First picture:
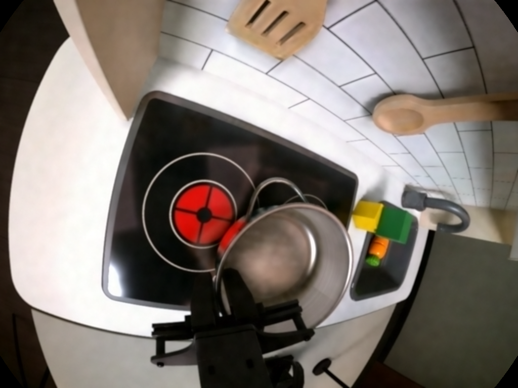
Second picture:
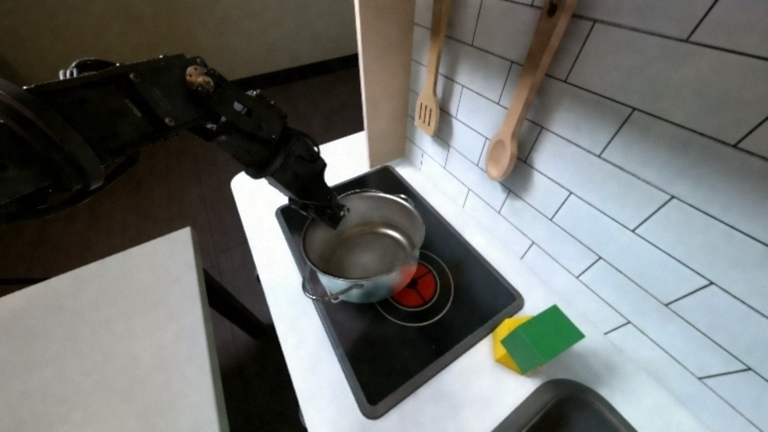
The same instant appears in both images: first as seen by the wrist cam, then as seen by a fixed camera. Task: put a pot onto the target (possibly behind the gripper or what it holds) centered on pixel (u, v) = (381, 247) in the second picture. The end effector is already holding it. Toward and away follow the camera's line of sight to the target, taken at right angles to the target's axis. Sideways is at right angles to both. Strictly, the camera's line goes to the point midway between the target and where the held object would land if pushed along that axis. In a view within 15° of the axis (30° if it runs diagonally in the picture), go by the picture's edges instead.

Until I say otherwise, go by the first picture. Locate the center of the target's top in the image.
(258, 230)
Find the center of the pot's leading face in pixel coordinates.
(270, 260)
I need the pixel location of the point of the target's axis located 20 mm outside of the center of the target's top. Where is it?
(268, 235)
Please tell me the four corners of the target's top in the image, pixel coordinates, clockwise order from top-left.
(150, 95), (357, 180), (322, 303), (108, 294)
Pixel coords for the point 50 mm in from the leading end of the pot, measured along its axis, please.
(294, 280)
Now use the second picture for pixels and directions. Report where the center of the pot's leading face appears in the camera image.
(368, 261)
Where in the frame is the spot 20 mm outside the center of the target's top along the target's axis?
(381, 237)
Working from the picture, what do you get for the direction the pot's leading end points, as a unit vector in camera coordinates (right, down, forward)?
[0.08, 0.74, 0.66]
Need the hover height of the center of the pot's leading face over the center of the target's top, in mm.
11.4 mm
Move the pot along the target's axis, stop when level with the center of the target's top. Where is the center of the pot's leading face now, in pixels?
(369, 266)
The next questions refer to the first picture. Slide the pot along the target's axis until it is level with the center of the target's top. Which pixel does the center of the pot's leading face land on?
(264, 256)
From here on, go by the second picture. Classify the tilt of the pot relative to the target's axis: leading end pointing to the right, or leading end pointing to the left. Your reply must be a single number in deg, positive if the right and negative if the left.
3
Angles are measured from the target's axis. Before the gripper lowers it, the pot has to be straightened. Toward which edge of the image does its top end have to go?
Right
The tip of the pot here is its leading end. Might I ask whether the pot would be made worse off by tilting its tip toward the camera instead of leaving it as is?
Yes
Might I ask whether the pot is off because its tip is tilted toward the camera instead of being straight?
Yes
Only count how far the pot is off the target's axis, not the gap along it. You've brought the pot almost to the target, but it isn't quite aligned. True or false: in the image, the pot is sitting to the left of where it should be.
True
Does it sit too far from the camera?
No.
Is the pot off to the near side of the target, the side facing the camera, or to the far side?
near
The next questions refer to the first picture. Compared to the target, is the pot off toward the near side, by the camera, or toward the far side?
Toward the far side, 23.1 mm.
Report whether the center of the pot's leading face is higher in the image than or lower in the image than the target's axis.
Lower
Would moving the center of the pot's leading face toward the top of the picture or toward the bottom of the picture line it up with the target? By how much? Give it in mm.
Up, 19.0 mm
